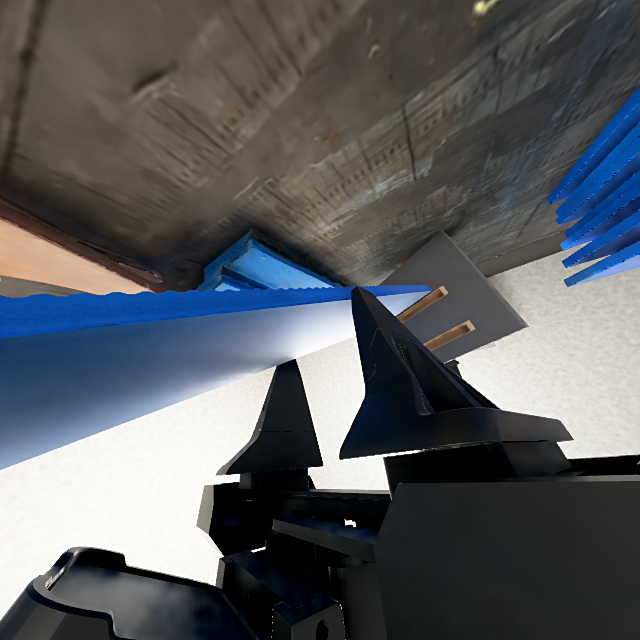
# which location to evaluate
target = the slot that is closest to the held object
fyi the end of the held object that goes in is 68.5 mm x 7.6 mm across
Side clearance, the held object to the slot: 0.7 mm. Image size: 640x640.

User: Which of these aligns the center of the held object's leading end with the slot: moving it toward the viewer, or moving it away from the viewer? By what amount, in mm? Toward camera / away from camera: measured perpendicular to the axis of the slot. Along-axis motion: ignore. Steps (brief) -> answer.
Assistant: Leading end at (402, 307), slot at (414, 310)
Gap along the axis ≈ 29.2 mm
Pushed straight in, it lands at (414, 308)
Its miss has a component of 0.2 px away from the viewer
Scale that way ≈ 0.84 px/mm
Offset = 0.2 / 0.84 = 0.2 mm
Answer: Toward, 0.2 mm
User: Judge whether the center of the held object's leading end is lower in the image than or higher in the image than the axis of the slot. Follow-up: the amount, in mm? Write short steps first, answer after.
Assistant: Leading end at (402, 307), slot at (414, 310)
Gap along the axis ≈ 29.2 mm
Pushed straight in, it lands at (414, 308)
Its miss has a component of 1.7 px toward the top of the picture
Scale that way ≈ 0.85 px/mm
Offset = 1.7 / 0.85 = 2.0 mm
Answer: Higher, 2.0 mm
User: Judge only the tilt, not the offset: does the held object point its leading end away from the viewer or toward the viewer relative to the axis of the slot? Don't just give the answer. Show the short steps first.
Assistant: If it were straight, the held object would be seen about 28° from end-on
It's seen about 22° from end-on
Its rear end leans 28 - 22 = 6° toward the viewer, so its leading end points away from the viewer
Answer: Away
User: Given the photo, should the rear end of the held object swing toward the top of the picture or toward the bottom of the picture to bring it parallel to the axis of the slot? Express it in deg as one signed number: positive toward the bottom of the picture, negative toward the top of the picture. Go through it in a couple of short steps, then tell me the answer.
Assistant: Leading end at (402, 307)
50 mm back along its center line: (381, 312)
If it were straight, that would be at (375, 304)
The difference has a component of 7.6 px toward the bottom of the picture
At about 1.08 px/mm, that's 7.6 / 1.08 = 7.0 mm
Its rear end leans asin(7.0 / 50) = 8° that way, so its leading end points toward the top of the picture
Answer: -8
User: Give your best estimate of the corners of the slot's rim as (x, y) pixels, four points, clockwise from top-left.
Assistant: (389, 322), (439, 288), (444, 295), (393, 328)
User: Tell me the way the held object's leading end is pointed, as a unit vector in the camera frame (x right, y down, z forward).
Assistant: [0.68, -0.15, 0.72]
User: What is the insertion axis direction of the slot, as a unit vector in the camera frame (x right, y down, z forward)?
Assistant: [0.75, 0.01, 0.66]
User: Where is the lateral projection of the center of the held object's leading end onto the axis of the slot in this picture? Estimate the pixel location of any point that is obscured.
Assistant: (402, 309)
